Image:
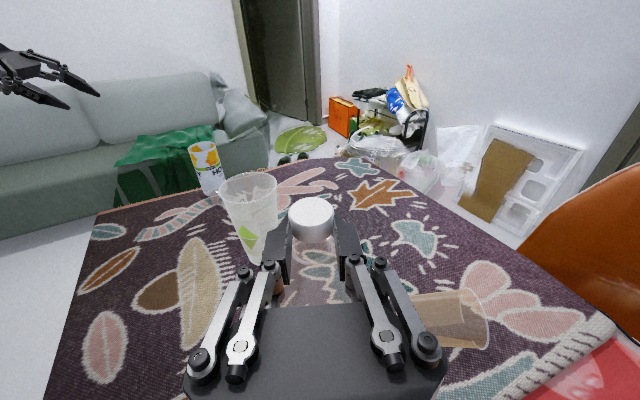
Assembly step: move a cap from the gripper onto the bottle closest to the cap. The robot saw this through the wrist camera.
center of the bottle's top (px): (312, 244)
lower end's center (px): (312, 226)
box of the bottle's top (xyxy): [289, 228, 336, 263]
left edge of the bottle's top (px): (289, 246)
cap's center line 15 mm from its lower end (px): (311, 211)
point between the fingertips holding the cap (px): (311, 212)
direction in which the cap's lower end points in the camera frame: [0.04, 0.76, 0.65]
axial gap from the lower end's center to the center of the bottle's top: 20 mm
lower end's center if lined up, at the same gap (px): (311, 225)
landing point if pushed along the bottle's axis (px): (313, 244)
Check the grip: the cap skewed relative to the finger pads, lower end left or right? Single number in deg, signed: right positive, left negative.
-0.7
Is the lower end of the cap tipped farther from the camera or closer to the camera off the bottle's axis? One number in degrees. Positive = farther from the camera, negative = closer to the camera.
4.3
